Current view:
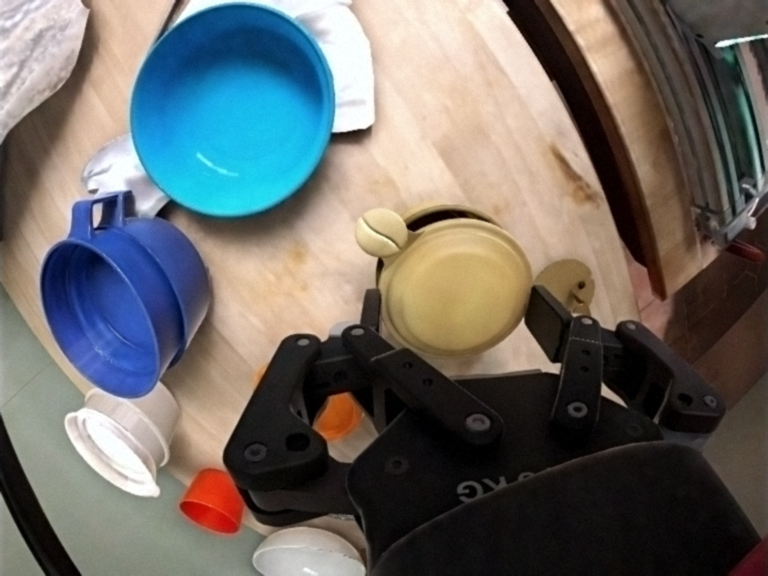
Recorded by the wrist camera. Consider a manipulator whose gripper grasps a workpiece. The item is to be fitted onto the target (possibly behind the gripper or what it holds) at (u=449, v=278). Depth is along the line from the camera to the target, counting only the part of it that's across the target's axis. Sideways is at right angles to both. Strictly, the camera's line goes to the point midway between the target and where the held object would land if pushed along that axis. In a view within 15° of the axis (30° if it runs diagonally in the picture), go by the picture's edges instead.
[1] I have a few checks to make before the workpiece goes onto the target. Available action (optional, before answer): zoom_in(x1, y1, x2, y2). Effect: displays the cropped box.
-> zoom_in(280, 80, 580, 380)
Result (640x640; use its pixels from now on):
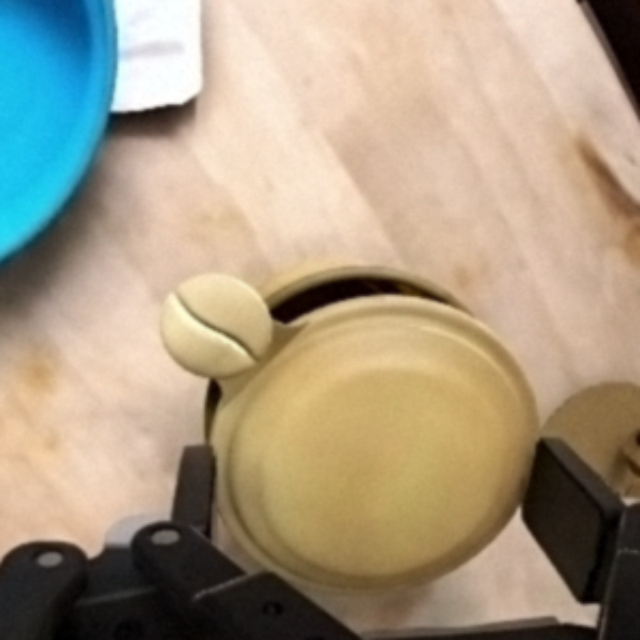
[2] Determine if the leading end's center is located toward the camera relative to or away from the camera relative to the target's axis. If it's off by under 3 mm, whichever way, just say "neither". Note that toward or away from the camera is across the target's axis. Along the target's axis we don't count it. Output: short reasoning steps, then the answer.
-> Leading end at (378, 458), target at (362, 424)
Gap along the axis ≈ 5.7 mm
Pushed straight on, it lands at (373, 448)
Its miss has a component of 26.2 px away from the camera
Scale that way ≈ 4.01 px/mm
Offset = 26.2 / 4.01 = 6.5 mm
=> away
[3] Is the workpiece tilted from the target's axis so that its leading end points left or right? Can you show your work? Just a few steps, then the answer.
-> Leading end at (378, 458)
10 mm back along its center line: (386, 482)
If it were straight, that would be at (387, 478)
The difference has a component of 2.8 px left
At about 4.78 px/mm, that's 2.8 / 4.78 = 0.6 mm
Its back end leans asin(0.6 / 10) = 3° that way, so its leading end points right
=> right
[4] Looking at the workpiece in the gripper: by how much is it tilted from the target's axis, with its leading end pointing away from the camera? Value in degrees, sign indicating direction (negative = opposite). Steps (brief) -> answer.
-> If it were straight, the workpiece would be seen about 27° from end-on
It's seen about 32° from end-on
Its back end leans 32 - 27 = 5° away from the camera, so its leading end points toward the camera
=> -5
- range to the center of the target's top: 16.4 cm
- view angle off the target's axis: 24°
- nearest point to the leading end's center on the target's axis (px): (367, 434)
